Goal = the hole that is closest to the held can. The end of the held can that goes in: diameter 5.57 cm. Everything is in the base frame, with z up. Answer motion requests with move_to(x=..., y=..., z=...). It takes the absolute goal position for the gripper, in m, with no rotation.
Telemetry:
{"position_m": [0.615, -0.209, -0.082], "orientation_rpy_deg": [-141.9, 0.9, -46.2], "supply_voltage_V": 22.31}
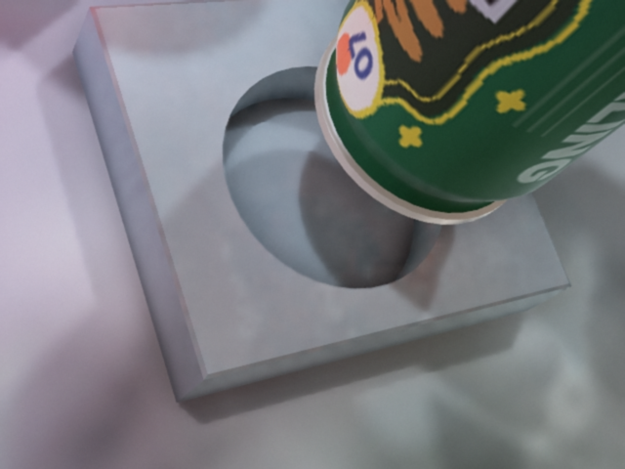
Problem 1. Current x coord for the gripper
0.615

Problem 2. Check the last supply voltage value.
22.31 V
